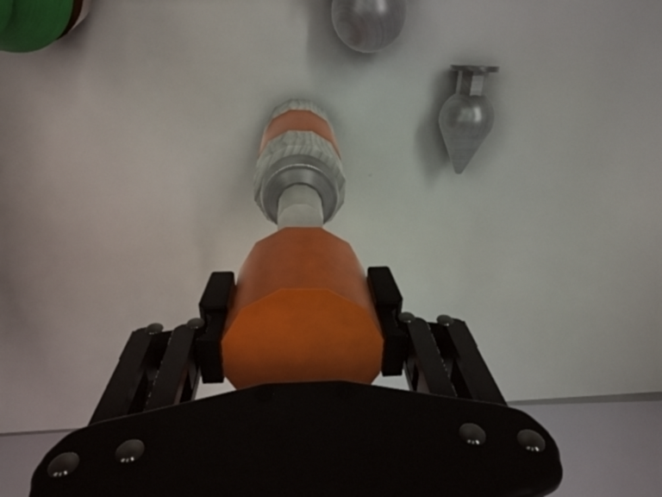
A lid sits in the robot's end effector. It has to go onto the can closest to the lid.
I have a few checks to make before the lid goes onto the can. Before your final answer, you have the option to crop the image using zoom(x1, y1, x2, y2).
zoom(190, 160, 440, 410)
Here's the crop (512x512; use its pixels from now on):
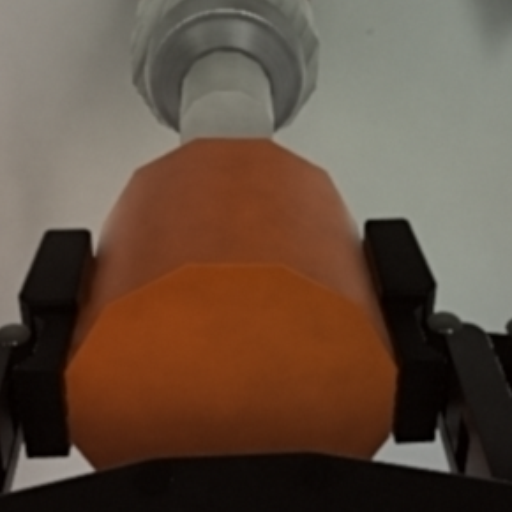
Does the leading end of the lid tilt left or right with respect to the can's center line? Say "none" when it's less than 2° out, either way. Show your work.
Leading end at (231, 252)
30 mm back along its center line: (232, 360)
If it were straight, that would be at (233, 376)
The difference has a component of 0.6 px left
At about 7.21 px/mm, that's 0.6 / 7.21 = 0.1 mm
Its back end leans asin(0.1 / 30) = 0° that way
Final answer: none
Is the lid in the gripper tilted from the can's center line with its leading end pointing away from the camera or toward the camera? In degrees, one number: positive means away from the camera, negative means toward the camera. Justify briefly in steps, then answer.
Leading end at (231, 252)
30 mm back along its center line: (232, 360)
If it were straight, that would be at (233, 376)
The difference has a component of 16.2 px toward the camera
At about 5.43 px/mm, that's 16.2 / 5.43 = 3.0 mm
Its back end leans asin(3.0 / 30) = 6° that way, so its leading end points away from the camera
Final answer: 6
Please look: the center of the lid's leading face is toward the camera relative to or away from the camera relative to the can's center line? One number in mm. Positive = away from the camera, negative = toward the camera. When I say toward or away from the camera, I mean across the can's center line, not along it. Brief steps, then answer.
Leading end at (231, 252), can at (226, 134)
Gap along the axis ≈ 30.2 mm
Pushed straight on, it lands at (229, 164)
Its miss has a component of 30.2 px away from the camera
Scale that way ≈ 4.5 px/mm
Offset = 30.2 / 4.5 = 6.7 mm
Final answer: 6.7
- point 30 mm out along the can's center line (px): (227, 219)
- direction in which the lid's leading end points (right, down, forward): [-0.06, -0.42, 0.90]
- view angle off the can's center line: 28°
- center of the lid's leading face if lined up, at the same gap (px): (227, 219)
